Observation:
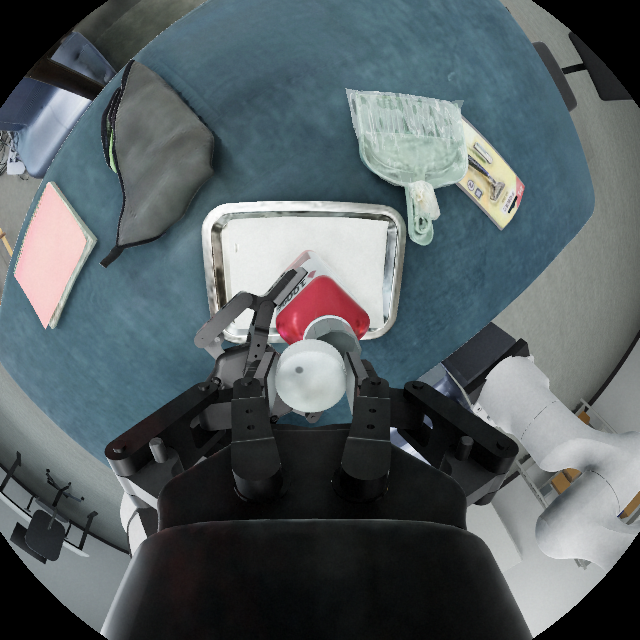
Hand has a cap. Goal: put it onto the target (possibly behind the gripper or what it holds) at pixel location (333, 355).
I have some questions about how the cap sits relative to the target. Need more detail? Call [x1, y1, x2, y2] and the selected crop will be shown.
[190, 260, 380, 450]
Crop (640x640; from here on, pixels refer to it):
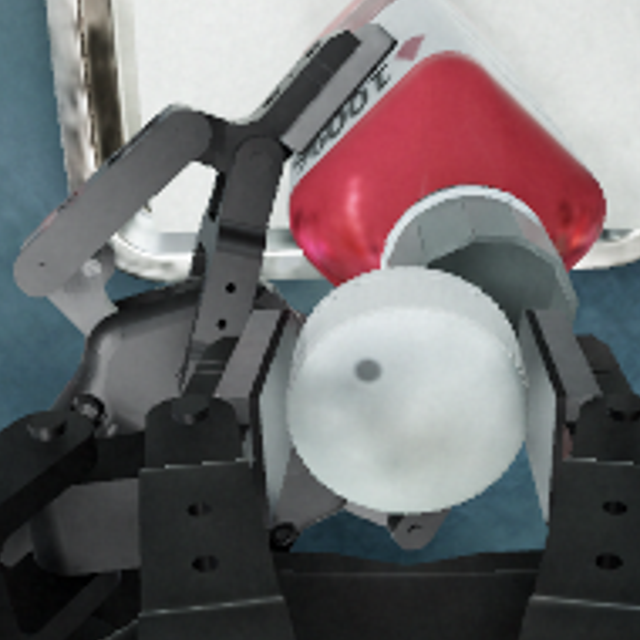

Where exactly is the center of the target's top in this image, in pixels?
(484, 320)

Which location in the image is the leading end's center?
(407, 369)

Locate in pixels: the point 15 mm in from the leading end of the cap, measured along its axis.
(408, 411)

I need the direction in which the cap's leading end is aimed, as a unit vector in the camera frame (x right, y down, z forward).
[-0.05, -0.31, 0.95]

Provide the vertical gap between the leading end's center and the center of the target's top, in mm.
4 mm

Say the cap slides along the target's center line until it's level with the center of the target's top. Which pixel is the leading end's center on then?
(405, 356)

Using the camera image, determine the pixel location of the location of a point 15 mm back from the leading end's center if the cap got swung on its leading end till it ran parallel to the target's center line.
(414, 420)

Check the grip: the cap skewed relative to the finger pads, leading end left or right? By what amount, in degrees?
left, 1 degree

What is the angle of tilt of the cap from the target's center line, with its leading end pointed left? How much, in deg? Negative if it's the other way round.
-3

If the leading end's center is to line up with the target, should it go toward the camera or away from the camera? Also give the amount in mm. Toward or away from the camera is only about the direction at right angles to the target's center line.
toward, 4 mm

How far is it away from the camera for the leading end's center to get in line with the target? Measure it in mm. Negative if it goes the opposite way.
-4

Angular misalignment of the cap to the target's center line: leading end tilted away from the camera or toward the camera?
away

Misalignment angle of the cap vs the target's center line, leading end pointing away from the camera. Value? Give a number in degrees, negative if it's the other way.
7
